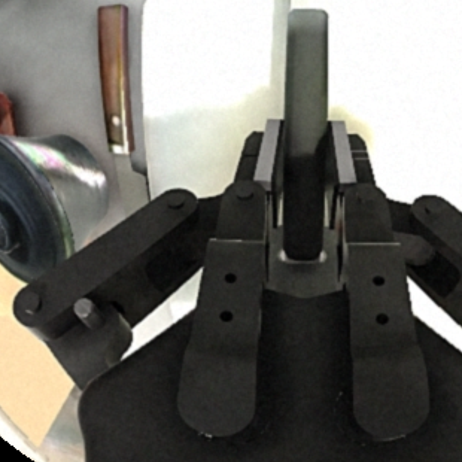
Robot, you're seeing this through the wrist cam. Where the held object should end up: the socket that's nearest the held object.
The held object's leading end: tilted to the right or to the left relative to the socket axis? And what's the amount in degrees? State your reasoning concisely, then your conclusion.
Leading end at [302, 257]
50 mm back along its center line: [304, 149]
If it were straight, that would be at [304, 149]
The difference has a component of 0.2 px to the right
At about 2.63 px/mm, that's 0.2 / 2.63 = 0.1 mm
Its back end leans asin(0.1 / 50) = 0° that way
Final answer: 0°
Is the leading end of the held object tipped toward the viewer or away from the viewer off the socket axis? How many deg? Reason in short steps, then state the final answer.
If it were straight, the held object would be seen about 55° from end-on
It's seen about 55° from end-on
Its back end leans 55 - 55 = 0°
Final answer: 0°
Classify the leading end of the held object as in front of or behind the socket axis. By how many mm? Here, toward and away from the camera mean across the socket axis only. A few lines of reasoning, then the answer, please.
Leading end at [302, 257], socket at [302, 255]
Gap along the axis ≈ 2.0 mm
Pushed straight in, it lands at [302, 260]
Its miss has a component of 5.3 px toward the viewer
Scale that way ≈ 1.25 px/mm
Offset = 5.3 / 1.25 = 4.2 mm
Final answer: 4.2 mm in front
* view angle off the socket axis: 55°
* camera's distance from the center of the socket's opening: 15.8 cm
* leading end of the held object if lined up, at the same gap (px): [302, 251]
